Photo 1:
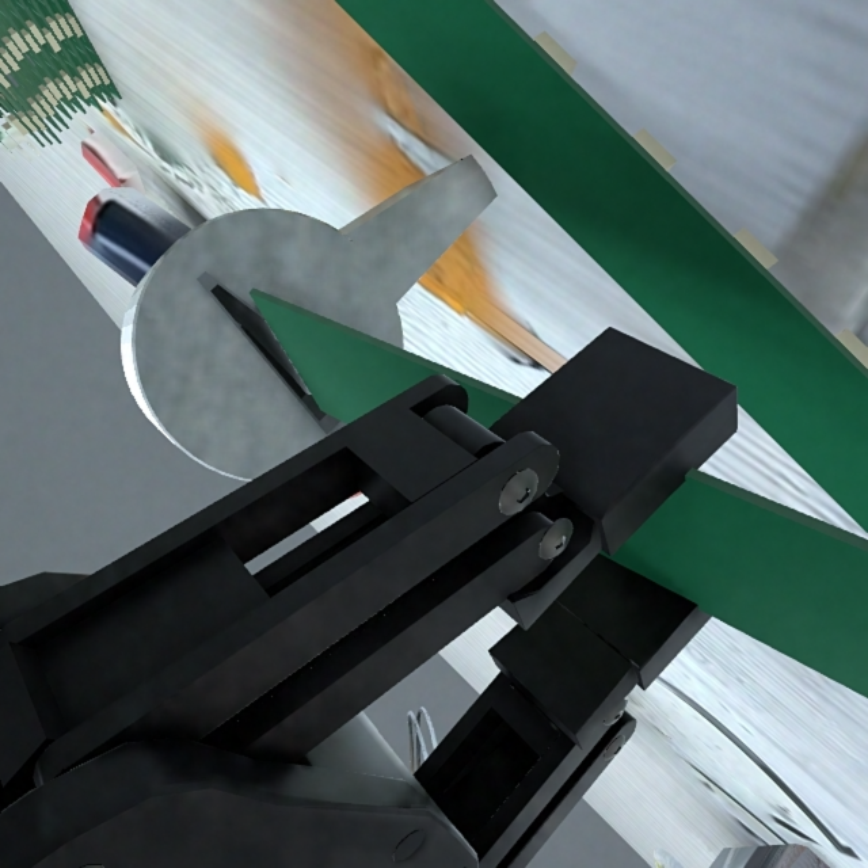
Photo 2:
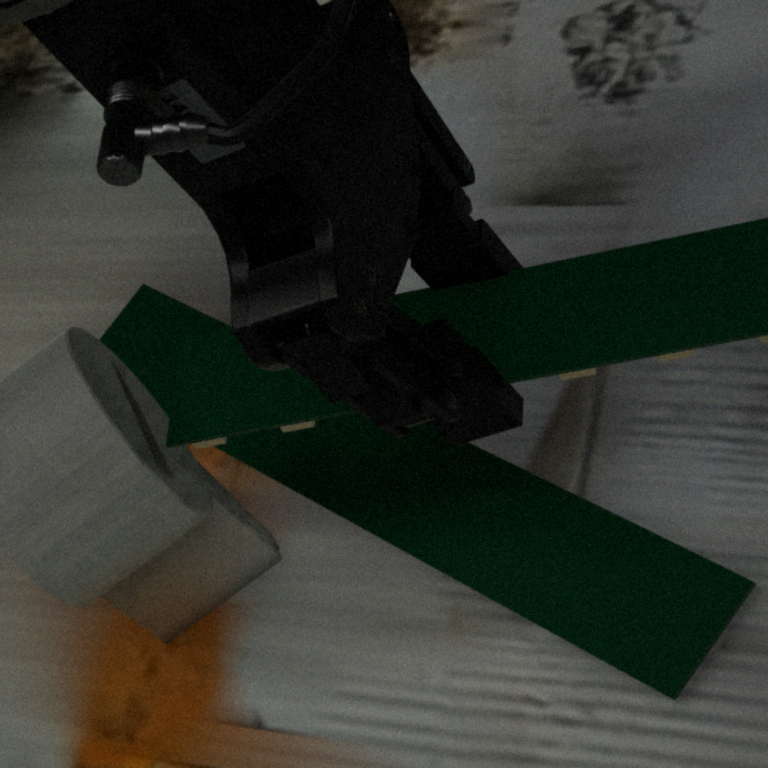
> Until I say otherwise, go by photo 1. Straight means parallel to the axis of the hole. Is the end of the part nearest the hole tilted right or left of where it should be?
left
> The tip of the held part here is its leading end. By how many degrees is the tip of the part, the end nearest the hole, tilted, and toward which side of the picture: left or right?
23° to the left
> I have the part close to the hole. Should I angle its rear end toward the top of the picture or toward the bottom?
Top
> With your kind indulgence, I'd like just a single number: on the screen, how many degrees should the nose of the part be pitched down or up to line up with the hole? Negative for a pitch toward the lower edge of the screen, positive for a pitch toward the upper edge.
-17°
